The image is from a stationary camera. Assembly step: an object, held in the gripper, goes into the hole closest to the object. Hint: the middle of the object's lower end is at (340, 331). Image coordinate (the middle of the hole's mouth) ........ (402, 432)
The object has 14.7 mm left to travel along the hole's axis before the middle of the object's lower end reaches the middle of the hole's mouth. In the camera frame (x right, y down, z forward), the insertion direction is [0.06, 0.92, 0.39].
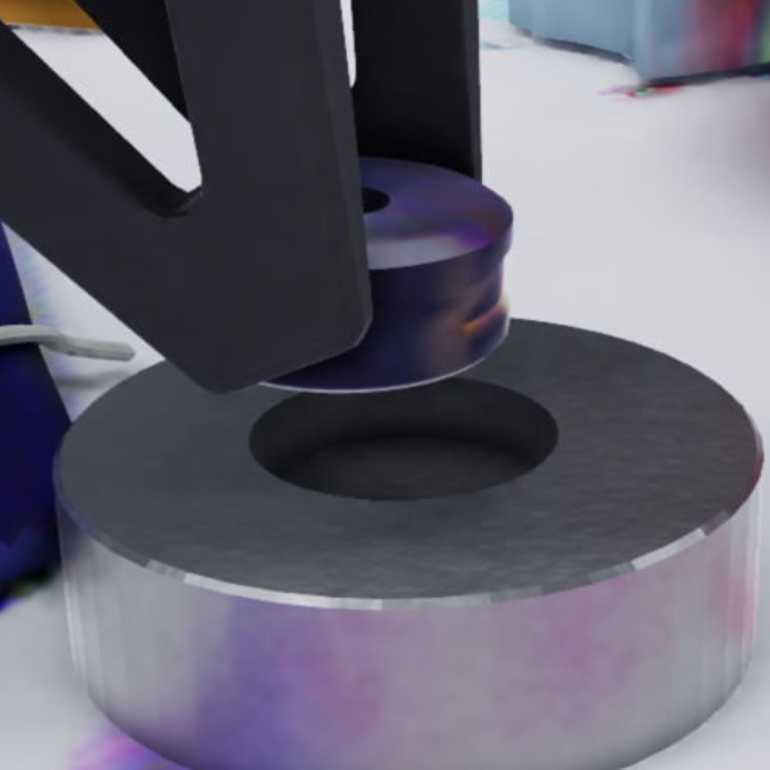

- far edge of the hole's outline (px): (398, 374)
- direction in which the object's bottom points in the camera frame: [0.01, 0.91, 0.41]
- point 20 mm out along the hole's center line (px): (396, 224)
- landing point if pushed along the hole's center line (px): (347, 491)
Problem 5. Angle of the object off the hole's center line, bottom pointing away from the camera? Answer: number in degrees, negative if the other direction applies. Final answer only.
0.9
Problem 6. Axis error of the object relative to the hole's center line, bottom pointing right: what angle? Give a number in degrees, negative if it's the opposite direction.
-2.5
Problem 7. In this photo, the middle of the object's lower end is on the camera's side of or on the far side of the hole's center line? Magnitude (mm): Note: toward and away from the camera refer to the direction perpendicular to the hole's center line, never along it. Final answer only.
11.9 mm to the camera's side
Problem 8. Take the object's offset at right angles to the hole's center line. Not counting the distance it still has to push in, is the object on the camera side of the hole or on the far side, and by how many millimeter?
On the camera side, 11.9 mm.
